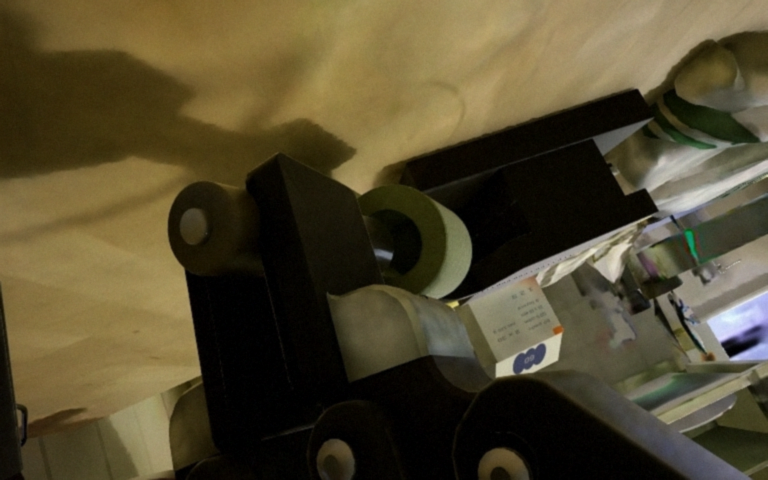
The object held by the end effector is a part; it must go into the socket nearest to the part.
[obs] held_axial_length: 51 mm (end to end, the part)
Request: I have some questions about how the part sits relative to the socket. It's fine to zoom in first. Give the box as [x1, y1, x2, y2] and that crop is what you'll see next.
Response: [150, 140, 430, 420]
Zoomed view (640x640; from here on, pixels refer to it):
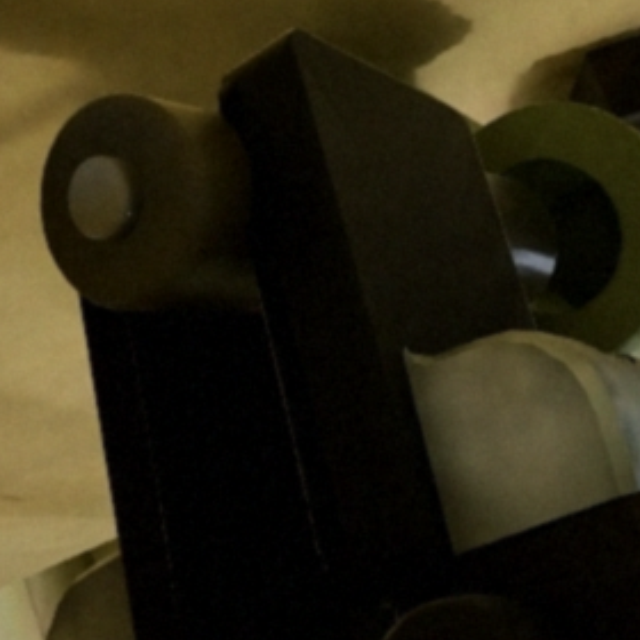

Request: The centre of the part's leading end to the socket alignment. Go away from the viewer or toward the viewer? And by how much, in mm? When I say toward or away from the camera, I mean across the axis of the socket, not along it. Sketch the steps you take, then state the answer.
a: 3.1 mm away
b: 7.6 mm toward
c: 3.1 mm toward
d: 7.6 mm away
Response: Leading end at [499, 244], socket at [546, 235]
Gap along the axis ≈ 4.1 mm
Pushed straight in, it lands at [514, 248]
Its miss has a component of 28.1 px away from the viewer
Scale that way ≈ 9.01 px/mm
Offset = 28.1 / 9.01 = 3.1 mm
Answer: c

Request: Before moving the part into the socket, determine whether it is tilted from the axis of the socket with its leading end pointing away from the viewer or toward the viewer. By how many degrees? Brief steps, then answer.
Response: If it were straight, the part would be seen about 23° from end-on
It's seen about 27° from end-on
Its tail end leans 27 - 23 = 4° away from the viewer, so its leading end points toward the viewer
Answer: toward, 4°

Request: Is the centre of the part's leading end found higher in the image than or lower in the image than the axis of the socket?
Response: lower
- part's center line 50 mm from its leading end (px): [125, 213]
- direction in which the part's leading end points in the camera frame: [0.43, 0.05, 0.90]
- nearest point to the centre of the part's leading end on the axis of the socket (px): [532, 231]
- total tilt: 5°
